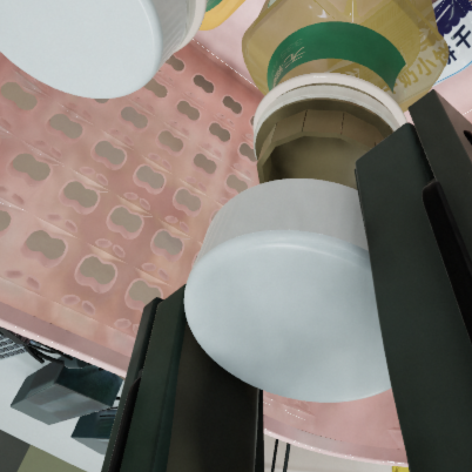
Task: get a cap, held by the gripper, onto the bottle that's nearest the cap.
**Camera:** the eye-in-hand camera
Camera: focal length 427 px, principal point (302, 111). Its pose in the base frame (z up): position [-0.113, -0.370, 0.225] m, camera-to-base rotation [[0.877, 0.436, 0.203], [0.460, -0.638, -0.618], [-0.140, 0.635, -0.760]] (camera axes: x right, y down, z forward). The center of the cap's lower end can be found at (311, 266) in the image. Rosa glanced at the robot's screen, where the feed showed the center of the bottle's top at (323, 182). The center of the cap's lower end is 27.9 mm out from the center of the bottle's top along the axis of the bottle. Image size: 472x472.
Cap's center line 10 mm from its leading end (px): (303, 315)
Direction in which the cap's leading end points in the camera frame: [0.15, -0.45, 0.88]
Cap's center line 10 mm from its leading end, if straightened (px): (303, 323)
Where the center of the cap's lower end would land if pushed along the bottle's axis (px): (326, 155)
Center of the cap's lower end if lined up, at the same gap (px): (308, 292)
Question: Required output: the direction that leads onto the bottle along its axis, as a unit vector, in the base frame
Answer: [0.00, 0.00, -1.00]
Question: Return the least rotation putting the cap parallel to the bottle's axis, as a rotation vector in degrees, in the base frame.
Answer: [11, 6, 0]
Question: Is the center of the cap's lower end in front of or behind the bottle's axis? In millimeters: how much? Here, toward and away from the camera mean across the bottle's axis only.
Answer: In front, 9 mm
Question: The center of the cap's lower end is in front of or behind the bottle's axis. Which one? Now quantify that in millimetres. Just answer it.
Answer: In front, 9 mm
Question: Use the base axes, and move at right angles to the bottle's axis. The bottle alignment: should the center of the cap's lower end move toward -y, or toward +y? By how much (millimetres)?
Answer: -y, 9 mm
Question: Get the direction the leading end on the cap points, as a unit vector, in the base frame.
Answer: [0.11, -0.19, -0.98]
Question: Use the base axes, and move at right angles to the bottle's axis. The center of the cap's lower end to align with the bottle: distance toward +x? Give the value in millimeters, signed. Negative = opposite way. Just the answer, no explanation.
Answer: 4
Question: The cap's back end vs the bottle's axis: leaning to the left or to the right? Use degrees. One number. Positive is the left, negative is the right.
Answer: 1
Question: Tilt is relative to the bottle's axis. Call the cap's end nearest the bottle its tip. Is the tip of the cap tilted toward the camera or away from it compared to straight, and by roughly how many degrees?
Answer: Away from the camera, 12°
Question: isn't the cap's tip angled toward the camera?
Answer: no
